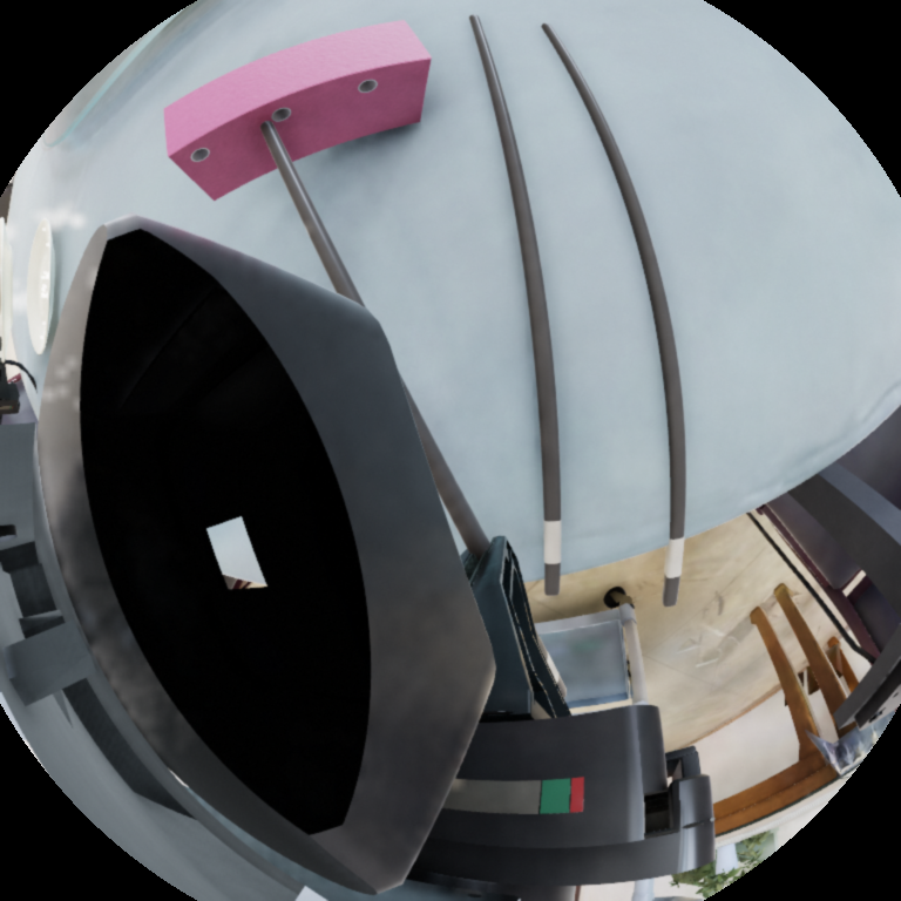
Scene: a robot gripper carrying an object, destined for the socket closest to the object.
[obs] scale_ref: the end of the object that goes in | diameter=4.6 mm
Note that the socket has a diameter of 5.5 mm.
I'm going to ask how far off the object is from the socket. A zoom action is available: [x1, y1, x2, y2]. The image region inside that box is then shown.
[190, 70, 310, 190]
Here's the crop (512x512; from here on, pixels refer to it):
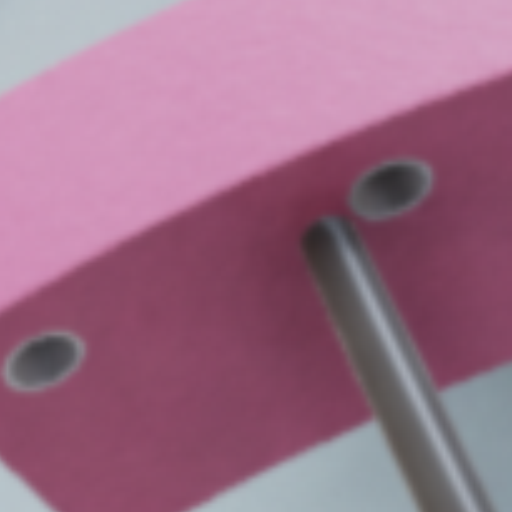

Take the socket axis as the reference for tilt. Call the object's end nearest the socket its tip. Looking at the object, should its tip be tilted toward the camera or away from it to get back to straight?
away
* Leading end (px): [323, 229]
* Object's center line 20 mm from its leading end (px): [403, 398]
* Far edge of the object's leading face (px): [328, 244]
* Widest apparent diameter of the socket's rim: 76 px
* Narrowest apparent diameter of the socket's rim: 45 px
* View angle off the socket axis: 44°
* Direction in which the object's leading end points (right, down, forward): [-0.43, -0.85, -0.32]

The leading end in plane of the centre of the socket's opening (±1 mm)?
Yes
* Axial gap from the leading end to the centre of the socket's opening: 0.8 mm
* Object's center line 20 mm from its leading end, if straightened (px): [376, 399]
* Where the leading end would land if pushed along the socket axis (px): [321, 222]
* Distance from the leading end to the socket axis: 5.6 mm
